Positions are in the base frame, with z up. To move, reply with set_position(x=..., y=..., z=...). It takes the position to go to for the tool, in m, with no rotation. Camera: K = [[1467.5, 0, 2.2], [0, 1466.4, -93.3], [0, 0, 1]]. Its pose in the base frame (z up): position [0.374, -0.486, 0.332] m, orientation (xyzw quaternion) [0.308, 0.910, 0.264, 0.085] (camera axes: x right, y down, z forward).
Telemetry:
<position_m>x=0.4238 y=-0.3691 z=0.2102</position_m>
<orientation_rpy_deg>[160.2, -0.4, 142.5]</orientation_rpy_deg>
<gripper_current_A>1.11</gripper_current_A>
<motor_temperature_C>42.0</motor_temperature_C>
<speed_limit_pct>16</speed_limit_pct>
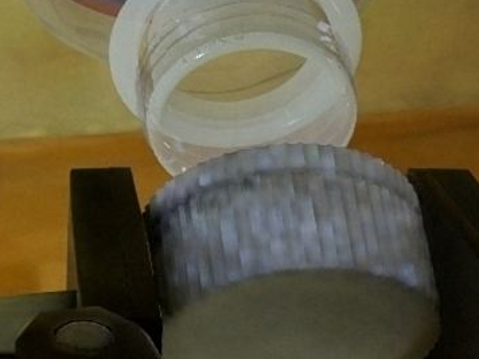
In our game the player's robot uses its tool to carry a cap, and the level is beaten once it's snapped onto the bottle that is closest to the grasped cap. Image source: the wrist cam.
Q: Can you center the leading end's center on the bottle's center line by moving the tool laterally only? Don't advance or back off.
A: set_position(x=0.4241, y=-0.3689, z=0.2102)
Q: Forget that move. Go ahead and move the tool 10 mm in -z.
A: set_position(x=0.4238, y=-0.3691, z=0.2002)
